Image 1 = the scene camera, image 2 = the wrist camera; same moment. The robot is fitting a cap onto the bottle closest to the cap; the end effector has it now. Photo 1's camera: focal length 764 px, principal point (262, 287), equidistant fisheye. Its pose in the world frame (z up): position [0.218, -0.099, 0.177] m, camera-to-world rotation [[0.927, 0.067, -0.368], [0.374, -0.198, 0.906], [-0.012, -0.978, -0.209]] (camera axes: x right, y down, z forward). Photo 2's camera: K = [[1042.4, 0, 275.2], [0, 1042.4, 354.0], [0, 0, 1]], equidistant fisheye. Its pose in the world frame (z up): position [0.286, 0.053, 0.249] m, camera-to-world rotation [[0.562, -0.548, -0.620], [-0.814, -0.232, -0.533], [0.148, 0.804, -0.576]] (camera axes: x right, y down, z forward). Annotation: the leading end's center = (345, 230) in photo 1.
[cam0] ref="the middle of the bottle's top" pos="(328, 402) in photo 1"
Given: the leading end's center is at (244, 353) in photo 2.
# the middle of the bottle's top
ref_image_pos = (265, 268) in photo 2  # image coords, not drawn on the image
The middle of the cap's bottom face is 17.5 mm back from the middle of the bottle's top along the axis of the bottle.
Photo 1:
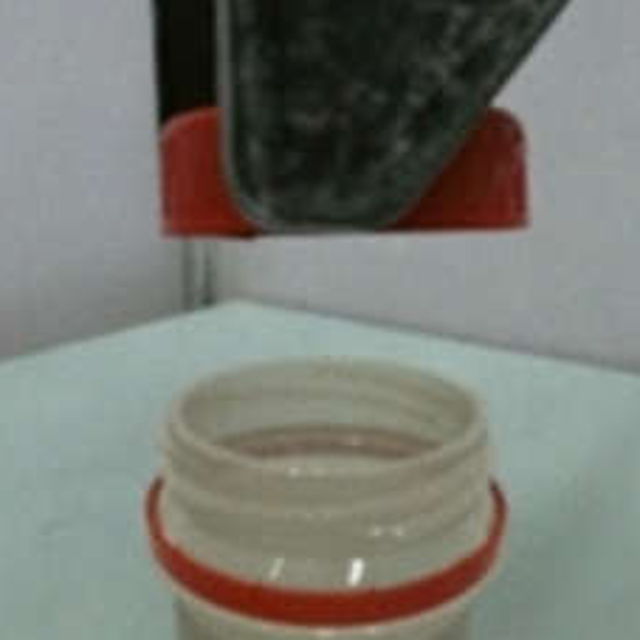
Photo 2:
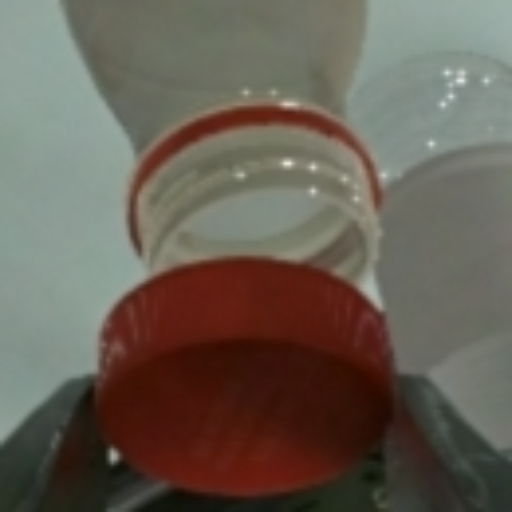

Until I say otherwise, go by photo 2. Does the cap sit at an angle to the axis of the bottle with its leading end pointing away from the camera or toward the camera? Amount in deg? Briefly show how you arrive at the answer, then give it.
Leading end at (244, 353)
10 mm back along its center line: (244, 414)
If it were straight, that would be at (254, 414)
The difference has a component of 0.9 px toward the camera
At about 4.05 px/mm, that's 0.9 / 4.05 = 0.2 mm
Its rear end leans asin(0.2 / 10) = 1° that way, so its leading end points away from the camera
Answer: away, 1 deg
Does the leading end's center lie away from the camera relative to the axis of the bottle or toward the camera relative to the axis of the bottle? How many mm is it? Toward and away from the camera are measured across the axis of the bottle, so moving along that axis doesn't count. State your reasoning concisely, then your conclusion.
Photo 2: leading end at (244, 353), bottle at (265, 268)
Photo 1: leading end at (345, 230), bottle at (328, 402)
Let g be the gap along the axis, d the offset away from photo 2's camera, and s the offset to the right in photo 2
s ≈ -5.1 mm
In photo 2 it looks 10.8 mm out along the axis: 0.77 g + 0.64 d + 0.01 s = 10.8
In photo 1 it looks 1.7 mm across the axis (right is positive): -0.92 d + 0.39 s = 1.7
Solving: g = 17.4 mm, d = -4.0 mm
Answer: toward, 4.0 mm
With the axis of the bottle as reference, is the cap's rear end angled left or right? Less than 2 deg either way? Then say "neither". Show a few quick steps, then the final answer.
Leading end at (244, 353)
10 mm back along its center line: (244, 414)
If it were straight, that would be at (254, 414)
The difference has a component of 9.1 px left
At about 7.6 px/mm, that's 9.1 / 7.6 = 1.2 mm
Its rear end leans asin(1.2 / 10) = 7° that way, so its leading end points right
Answer: left
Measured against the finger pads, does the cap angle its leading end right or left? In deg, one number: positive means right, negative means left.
0
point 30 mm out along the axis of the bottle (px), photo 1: (329, 114)
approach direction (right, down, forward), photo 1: [0.01, 0.98, 0.21]
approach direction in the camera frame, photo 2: [-0.15, -0.80, 0.58]
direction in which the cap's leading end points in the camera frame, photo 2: [-0.03, -0.81, 0.59]
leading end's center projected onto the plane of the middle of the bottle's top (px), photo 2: (228, 257)
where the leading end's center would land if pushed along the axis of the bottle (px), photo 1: (343, 383)
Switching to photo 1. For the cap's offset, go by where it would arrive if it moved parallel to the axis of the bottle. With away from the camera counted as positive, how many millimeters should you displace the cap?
-6.3 mm
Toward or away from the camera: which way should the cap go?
Toward the camera
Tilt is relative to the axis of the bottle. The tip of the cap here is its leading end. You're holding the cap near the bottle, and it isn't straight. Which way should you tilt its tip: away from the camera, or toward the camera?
away
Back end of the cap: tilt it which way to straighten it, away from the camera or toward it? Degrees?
Toward the camera, 7°
